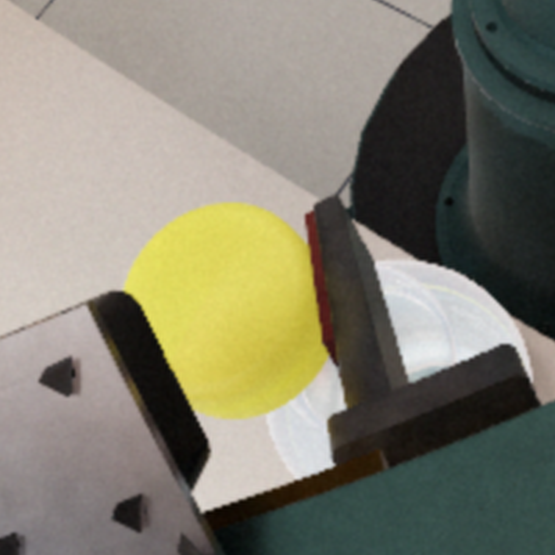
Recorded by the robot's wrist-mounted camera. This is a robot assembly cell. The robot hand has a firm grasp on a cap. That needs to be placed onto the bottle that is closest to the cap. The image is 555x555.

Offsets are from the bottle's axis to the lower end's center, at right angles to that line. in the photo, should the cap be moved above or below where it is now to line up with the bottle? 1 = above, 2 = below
2

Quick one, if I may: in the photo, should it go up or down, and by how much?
Down, 4.7 mm

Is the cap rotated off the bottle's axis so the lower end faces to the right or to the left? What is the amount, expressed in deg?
right, 7°

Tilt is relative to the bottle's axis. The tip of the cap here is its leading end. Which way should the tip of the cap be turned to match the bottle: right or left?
Left

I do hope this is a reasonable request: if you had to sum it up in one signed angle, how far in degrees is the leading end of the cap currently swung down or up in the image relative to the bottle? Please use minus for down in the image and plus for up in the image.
-6°

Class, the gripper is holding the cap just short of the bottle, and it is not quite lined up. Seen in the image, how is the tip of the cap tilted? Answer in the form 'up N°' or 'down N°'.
down 6°

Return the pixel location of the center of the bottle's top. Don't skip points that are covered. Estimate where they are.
[362, 350]

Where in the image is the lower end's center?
[243, 322]

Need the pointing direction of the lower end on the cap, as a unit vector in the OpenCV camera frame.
[0.36, 0.53, 0.77]

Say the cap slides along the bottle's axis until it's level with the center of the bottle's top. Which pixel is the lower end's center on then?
[258, 334]

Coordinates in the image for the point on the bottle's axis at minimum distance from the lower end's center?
[353, 339]

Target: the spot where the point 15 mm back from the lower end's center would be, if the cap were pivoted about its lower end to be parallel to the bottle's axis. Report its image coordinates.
[221, 305]
